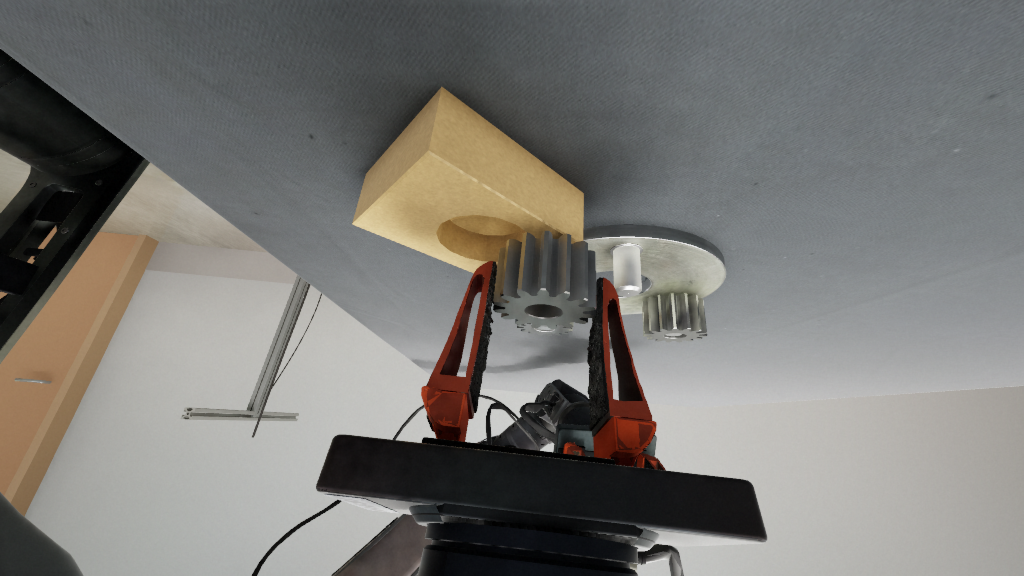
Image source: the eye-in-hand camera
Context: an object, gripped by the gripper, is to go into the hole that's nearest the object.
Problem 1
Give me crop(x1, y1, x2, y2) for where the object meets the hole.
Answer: crop(390, 60, 730, 400)
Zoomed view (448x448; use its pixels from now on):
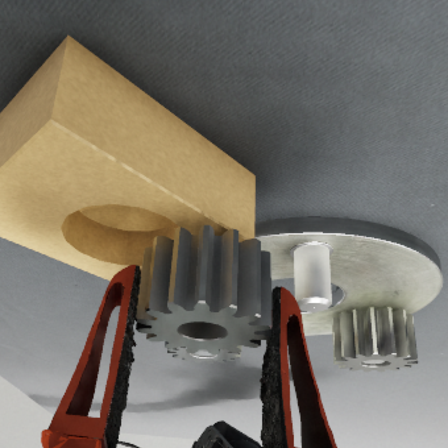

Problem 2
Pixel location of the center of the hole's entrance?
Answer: (124, 238)

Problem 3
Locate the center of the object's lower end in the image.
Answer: (206, 261)

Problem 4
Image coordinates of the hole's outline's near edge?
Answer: (121, 204)

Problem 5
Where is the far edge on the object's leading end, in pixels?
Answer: (199, 289)

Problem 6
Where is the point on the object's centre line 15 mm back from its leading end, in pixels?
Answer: (204, 301)

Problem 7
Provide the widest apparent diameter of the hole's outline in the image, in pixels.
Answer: 127

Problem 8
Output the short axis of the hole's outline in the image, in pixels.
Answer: 59

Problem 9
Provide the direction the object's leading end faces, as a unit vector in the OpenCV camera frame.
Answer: [0.09, -0.90, 0.43]

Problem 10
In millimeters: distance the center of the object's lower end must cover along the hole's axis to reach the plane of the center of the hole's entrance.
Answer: 7 mm

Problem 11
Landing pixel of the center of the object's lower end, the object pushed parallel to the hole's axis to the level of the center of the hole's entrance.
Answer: (207, 242)

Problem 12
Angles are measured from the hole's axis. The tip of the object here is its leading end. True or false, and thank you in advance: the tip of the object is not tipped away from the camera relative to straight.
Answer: False

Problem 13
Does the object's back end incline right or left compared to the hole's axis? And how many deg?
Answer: 1 deg left

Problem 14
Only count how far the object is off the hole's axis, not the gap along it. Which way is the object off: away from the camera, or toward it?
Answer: toward

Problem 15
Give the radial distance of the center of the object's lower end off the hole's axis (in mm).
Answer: 28
